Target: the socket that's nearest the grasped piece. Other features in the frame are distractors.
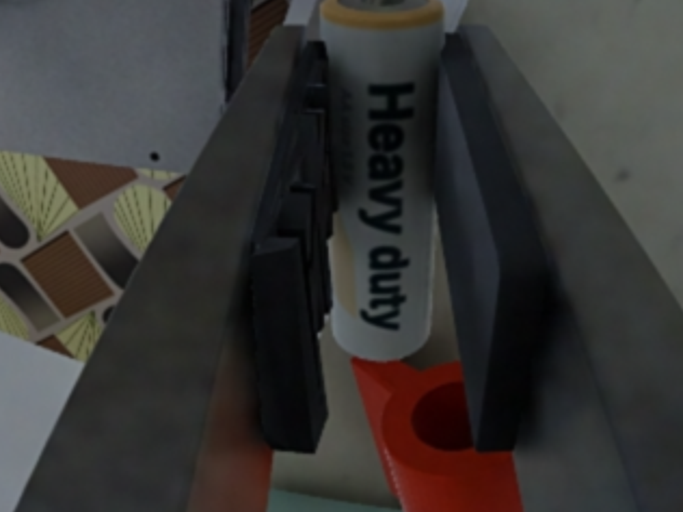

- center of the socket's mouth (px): [457, 414]
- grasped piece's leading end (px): [381, 331]
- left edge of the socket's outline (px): [411, 424]
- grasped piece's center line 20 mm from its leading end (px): [381, 217]
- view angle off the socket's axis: 41°
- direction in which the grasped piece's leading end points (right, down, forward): [-0.01, 0.91, 0.42]
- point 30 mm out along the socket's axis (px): [433, 276]
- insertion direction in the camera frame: [0.17, 0.90, 0.40]
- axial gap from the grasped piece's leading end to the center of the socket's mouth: 23 mm
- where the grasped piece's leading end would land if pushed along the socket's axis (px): [405, 428]
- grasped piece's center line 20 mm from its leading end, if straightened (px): [353, 218]
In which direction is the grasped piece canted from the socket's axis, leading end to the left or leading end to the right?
left
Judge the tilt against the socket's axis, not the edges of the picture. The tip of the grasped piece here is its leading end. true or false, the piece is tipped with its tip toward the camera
false
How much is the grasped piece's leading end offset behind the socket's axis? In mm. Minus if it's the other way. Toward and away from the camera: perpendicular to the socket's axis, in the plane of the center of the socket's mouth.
-1
